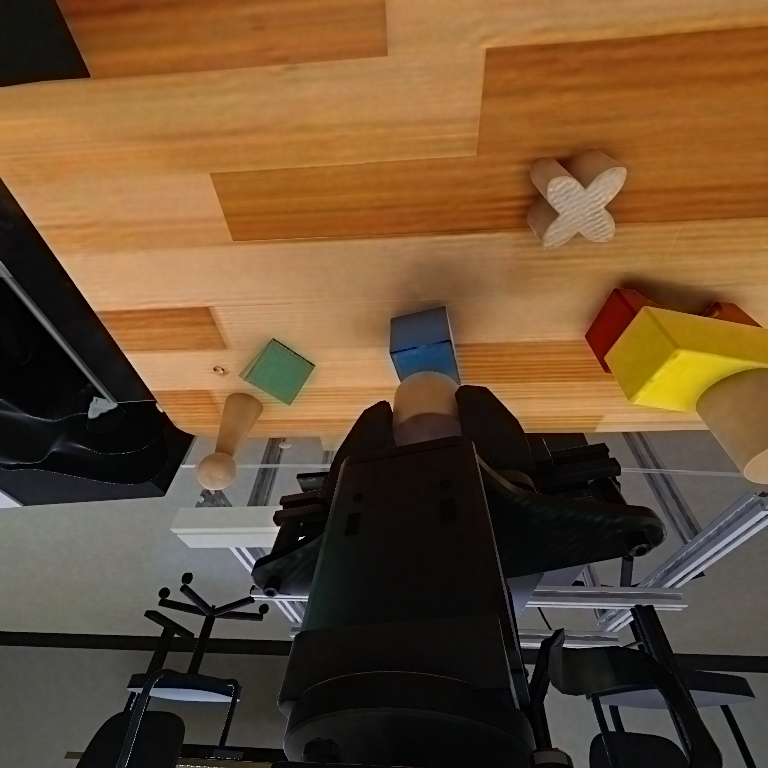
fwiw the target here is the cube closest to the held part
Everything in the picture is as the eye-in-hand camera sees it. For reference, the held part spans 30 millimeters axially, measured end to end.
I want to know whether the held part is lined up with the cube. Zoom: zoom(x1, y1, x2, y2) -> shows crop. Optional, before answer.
zoom(320, 240, 550, 470)
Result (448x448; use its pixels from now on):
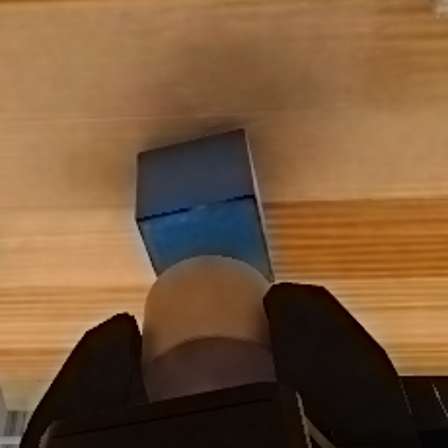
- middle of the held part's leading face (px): (210, 312)
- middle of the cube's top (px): (207, 253)
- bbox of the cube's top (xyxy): [132, 192, 277, 305]
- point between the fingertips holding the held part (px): (211, 341)
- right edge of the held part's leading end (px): (277, 308)
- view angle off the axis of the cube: 42 degrees
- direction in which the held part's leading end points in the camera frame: [0.07, -0.49, 0.87]
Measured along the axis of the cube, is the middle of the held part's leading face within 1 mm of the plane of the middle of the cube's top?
no
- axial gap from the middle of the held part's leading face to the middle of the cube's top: 23 mm
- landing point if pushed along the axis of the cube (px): (206, 242)
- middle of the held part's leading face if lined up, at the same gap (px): (211, 323)
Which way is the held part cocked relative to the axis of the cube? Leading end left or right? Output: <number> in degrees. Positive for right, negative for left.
0
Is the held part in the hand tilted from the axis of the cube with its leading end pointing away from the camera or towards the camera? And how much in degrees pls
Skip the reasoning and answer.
away, 14 degrees
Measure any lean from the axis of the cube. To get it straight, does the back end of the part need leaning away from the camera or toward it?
Away from the camera
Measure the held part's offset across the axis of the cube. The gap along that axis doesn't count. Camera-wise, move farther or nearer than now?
Farther
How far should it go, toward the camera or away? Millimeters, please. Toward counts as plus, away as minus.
-4 mm
